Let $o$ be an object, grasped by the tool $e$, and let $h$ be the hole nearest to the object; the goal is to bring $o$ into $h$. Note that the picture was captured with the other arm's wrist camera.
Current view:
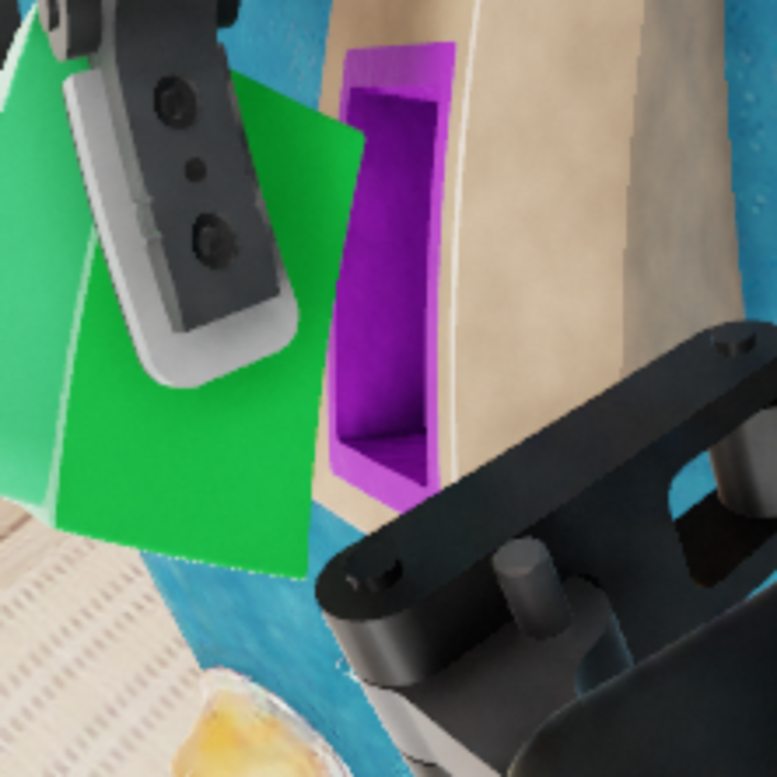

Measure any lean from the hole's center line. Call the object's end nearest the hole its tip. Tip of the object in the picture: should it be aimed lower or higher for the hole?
higher
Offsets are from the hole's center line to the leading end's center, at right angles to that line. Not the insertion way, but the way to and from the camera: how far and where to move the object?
23 mm farther from the camera
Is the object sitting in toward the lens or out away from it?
in
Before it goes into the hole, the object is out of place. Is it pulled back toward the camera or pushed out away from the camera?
Pulled back
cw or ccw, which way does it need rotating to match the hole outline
cw
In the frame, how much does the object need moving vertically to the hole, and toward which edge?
12 mm, toward the top edge
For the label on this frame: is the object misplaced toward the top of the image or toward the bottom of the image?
Bottom
